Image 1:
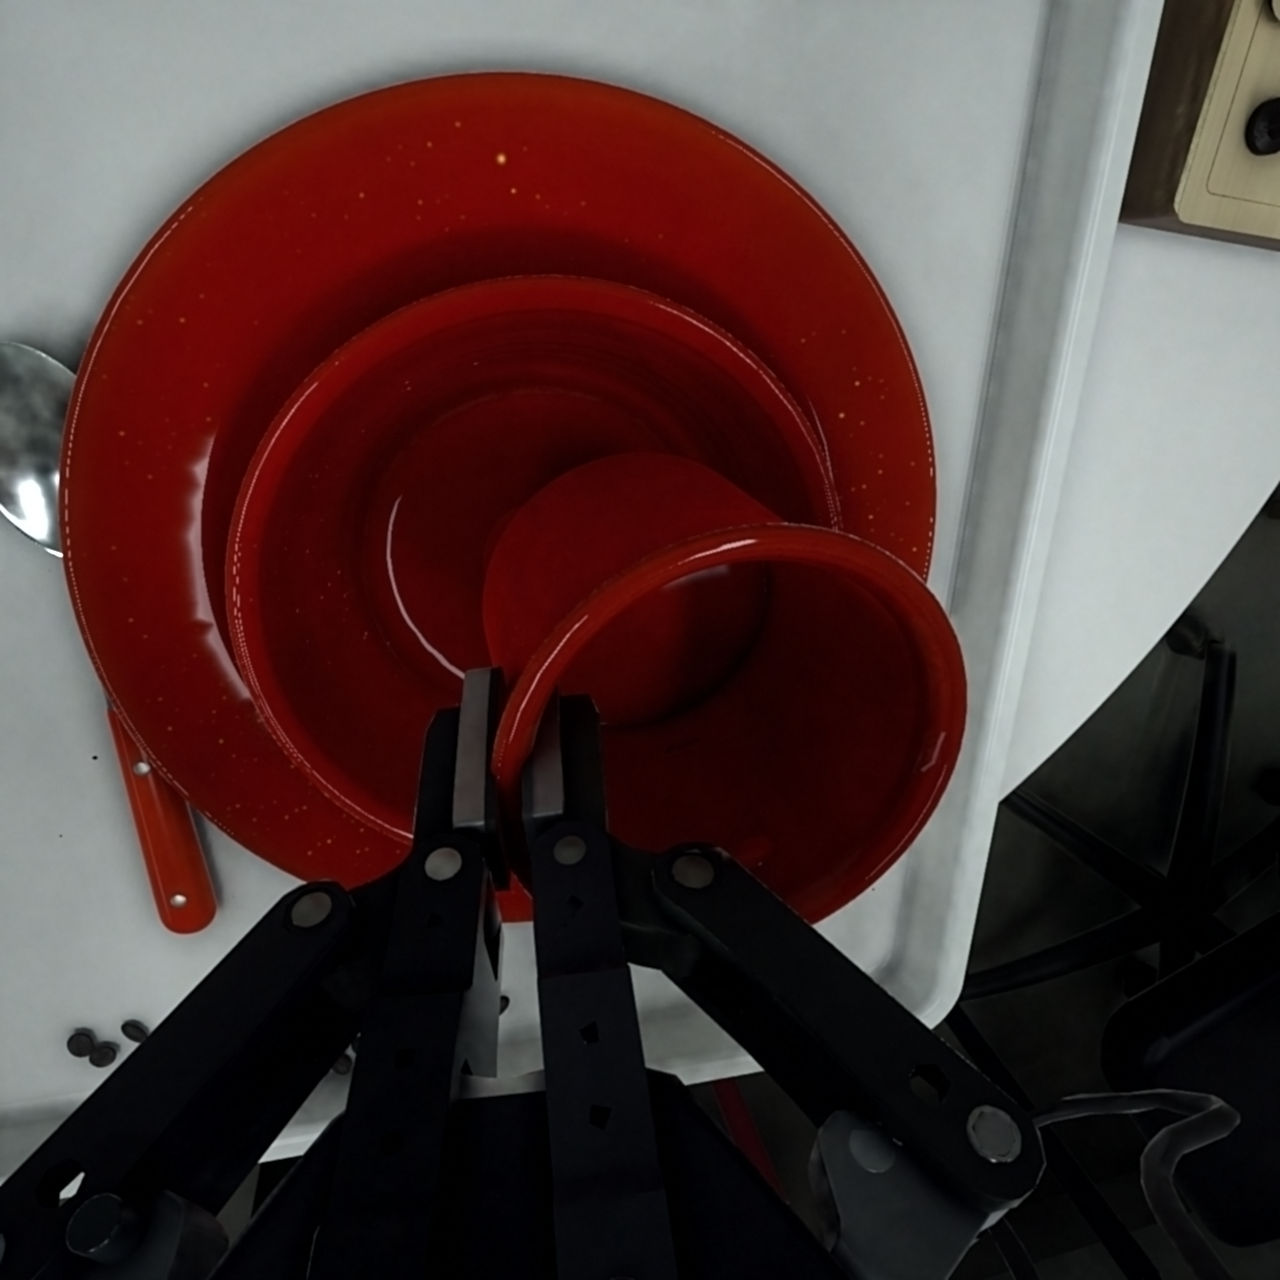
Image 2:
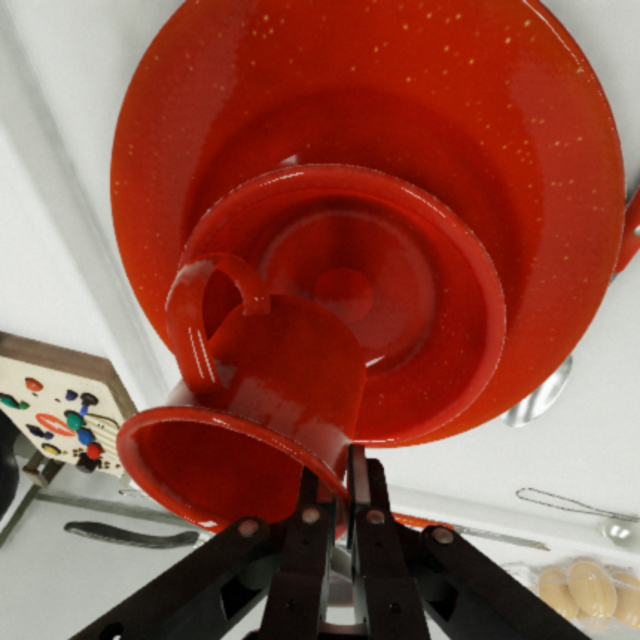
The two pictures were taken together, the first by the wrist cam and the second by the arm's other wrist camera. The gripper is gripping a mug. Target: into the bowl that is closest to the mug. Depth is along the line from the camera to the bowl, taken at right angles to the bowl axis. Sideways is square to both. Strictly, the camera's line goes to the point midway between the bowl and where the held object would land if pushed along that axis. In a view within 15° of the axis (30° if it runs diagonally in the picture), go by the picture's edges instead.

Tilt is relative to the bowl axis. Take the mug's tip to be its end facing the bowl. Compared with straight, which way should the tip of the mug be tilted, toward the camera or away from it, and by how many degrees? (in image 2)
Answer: Toward the camera, 3°
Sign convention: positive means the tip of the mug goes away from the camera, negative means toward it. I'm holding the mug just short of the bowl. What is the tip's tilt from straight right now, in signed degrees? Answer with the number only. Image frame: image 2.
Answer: 3
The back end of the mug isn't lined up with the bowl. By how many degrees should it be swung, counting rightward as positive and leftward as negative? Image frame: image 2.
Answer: +3°
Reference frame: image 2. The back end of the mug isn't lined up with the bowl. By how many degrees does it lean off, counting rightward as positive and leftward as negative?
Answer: -3°
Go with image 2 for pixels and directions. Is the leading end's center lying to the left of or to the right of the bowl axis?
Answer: Left
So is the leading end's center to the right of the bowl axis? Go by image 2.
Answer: No
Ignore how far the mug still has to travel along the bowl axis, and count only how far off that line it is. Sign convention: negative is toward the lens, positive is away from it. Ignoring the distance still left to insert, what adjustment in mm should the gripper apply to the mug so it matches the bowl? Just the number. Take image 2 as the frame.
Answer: -7
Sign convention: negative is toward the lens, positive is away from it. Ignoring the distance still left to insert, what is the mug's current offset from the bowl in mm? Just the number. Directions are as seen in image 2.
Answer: 7
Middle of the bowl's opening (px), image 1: (560, 609)
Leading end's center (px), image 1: (632, 599)
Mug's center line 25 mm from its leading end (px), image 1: (658, 638)
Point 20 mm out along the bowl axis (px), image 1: (571, 636)
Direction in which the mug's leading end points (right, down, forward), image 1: [-0.26, -0.42, 0.87]
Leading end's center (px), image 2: (292, 363)
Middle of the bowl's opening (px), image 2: (329, 356)
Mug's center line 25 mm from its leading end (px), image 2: (278, 395)
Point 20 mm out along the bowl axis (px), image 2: (321, 383)
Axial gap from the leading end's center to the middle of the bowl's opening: 6 mm
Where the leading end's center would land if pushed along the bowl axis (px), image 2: (295, 356)
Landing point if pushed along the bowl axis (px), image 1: (627, 591)
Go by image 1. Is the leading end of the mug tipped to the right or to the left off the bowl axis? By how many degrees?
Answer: 0 degrees
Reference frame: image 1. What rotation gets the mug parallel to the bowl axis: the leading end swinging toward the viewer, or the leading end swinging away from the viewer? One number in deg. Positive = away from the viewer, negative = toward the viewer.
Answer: 4
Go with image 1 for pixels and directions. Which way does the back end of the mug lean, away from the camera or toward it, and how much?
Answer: Away from the camera, 4 degrees.
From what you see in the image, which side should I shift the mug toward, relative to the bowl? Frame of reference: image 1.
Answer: The left
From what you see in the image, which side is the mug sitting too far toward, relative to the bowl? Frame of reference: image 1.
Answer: The right
